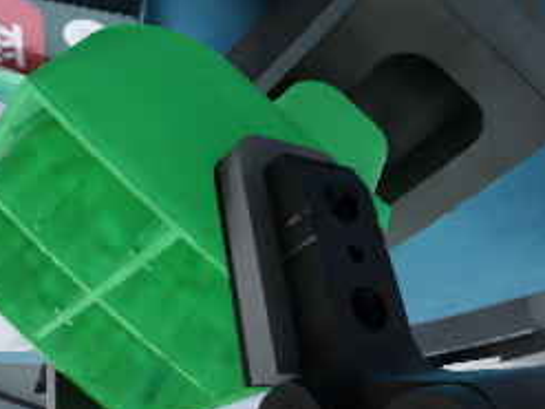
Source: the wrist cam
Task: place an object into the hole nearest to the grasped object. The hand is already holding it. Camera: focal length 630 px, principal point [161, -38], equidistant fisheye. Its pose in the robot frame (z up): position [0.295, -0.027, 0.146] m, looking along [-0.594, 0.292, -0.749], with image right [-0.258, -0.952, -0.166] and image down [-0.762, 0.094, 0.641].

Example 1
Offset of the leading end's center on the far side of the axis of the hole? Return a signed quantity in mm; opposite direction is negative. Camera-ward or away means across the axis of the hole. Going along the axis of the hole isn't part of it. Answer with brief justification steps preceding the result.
Leading end at [276, 177], hole at [362, 157]
Gap along the axis ≈ 4.7 mm
Pushed straight in, it lands at [282, 166]
Its miss has a component of 38.9 px further from the camera
Scale that way ≈ 3.17 px/mm
Offset = 38.9 / 3.17 = 12.3 mm
=> 12.3
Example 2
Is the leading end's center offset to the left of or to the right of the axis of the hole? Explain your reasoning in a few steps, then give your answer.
Leading end at [276, 177], hole at [362, 157]
Gap along the axis ≈ 4.7 mm
Pushed straight in, it lands at [282, 166]
Its miss has a component of 69.5 px to the left
Scale that way ≈ 4.11 px/mm
Offset = 69.5 / 4.11 = 16.9 mm
=> left
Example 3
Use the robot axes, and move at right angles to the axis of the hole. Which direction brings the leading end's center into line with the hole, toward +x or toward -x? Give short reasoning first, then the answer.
Move to the right ≈ 16.9 mm, along [-0.28, -0.90, 0.33]
Move further from the camera ≈ -12.3 mm, along [-0.90, 0.37, 0.24]
x: 16.9 × -0.28 + -12.3 × -0.9 = 6.3 mm
=> +x
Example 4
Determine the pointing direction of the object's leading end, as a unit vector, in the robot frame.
[-0.40, -0.24, -0.89]
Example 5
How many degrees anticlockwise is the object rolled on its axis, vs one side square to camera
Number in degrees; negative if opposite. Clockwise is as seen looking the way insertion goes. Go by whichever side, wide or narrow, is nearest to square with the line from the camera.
-16
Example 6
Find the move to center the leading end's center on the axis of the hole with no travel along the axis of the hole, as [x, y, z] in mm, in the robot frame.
[6.4, -19.7, 2.7]
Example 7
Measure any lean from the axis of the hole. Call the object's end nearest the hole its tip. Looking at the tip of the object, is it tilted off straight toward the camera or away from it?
Away
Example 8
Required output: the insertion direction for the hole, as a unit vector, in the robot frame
[-0.34, -0.23, -0.91]
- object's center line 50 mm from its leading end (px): [182, 324]
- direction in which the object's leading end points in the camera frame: [0.48, -0.29, 0.83]
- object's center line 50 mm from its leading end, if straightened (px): [186, 334]
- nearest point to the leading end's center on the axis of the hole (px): [358, 169]
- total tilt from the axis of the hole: 4 degrees
